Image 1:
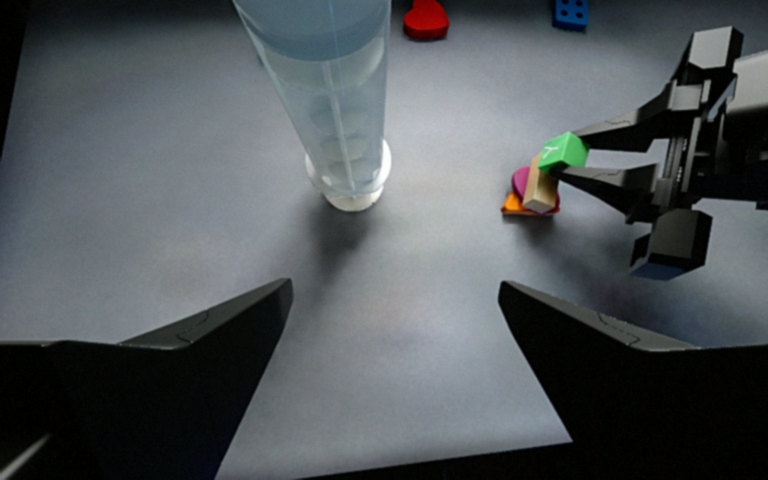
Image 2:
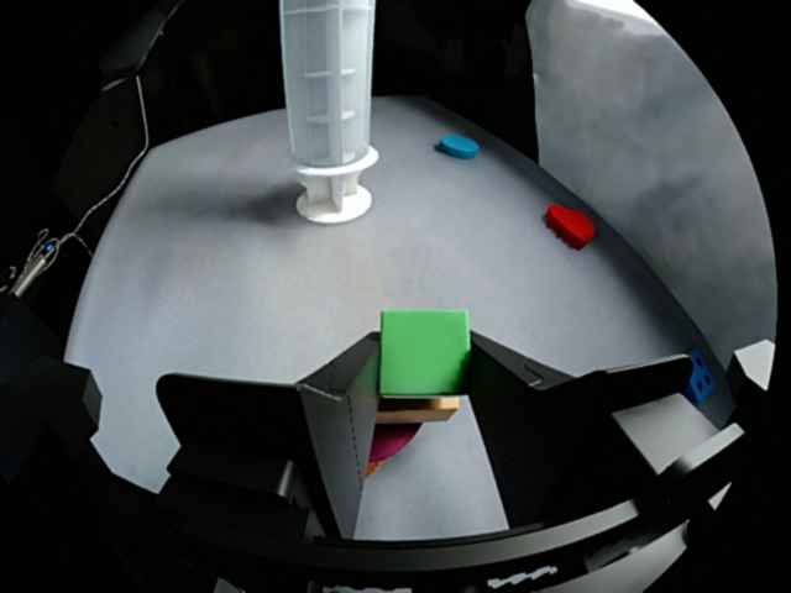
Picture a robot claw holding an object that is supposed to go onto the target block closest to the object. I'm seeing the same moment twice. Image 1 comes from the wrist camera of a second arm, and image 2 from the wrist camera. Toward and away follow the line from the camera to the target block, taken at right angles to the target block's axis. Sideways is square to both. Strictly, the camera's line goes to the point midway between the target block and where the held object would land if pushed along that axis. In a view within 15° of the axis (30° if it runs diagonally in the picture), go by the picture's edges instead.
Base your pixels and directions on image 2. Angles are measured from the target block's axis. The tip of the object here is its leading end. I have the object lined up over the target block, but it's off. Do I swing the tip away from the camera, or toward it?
Toward the camera.

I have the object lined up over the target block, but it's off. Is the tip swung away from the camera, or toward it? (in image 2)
Away from the camera.

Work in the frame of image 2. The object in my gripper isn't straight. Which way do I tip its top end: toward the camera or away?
Away from the camera.

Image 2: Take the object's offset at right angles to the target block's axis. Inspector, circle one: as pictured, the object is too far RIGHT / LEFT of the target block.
Right

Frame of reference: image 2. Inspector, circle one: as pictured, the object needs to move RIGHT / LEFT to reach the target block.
Left

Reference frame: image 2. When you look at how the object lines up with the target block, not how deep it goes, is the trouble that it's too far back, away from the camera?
Yes

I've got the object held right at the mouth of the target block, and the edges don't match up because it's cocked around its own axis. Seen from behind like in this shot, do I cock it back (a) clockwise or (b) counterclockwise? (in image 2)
b

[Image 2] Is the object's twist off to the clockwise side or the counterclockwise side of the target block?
clockwise
